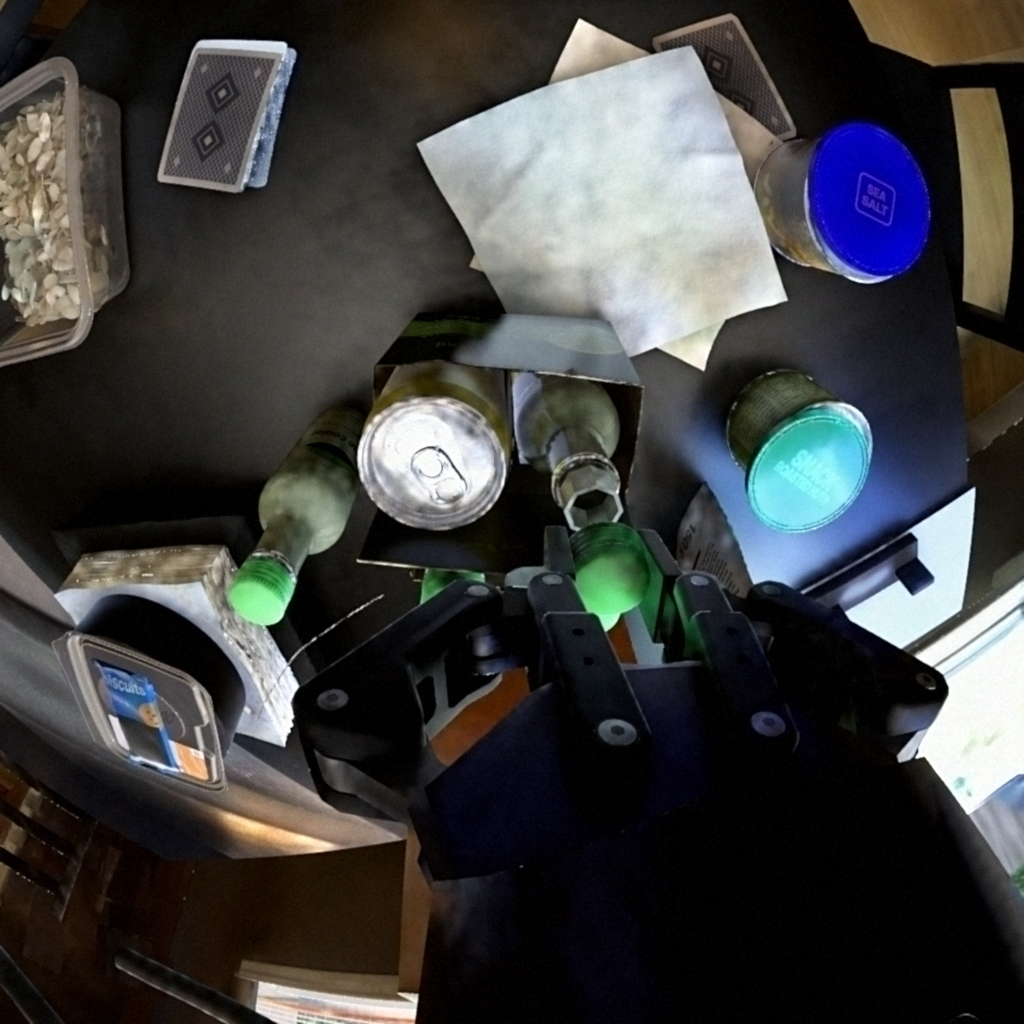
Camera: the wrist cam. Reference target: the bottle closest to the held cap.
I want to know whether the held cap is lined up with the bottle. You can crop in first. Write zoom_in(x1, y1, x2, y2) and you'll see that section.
zoom_in(530, 410, 710, 590)
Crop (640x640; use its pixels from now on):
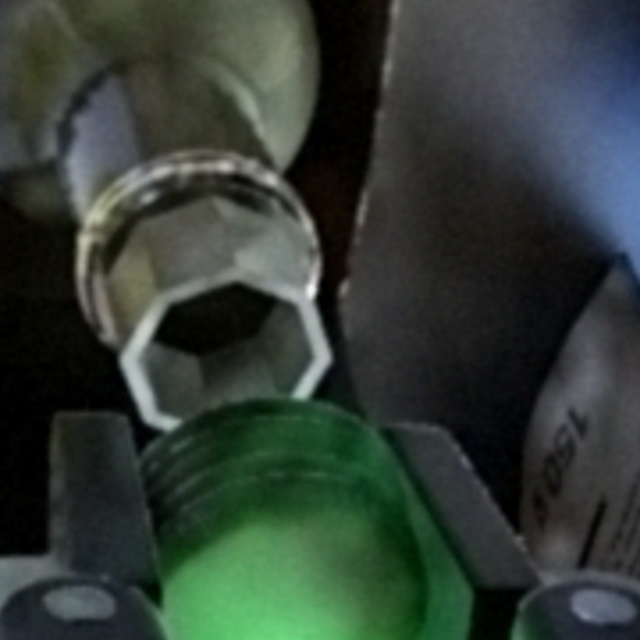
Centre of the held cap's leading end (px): (258, 504)
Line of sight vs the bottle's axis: 35°
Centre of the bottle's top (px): (226, 360)
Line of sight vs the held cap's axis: 39°
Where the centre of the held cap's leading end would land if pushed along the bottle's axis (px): (225, 392)
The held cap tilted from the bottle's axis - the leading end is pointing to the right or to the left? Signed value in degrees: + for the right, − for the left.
3
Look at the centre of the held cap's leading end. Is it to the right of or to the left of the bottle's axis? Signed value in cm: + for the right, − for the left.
-0.10
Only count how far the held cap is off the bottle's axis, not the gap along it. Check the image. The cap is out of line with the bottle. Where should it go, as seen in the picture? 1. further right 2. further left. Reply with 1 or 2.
1
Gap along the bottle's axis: 1.79 cm
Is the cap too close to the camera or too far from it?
Too far
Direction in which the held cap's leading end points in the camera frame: [0.02, -0.55, 0.84]
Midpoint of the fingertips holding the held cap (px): (242, 508)
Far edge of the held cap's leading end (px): (288, 605)
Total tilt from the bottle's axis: 3°
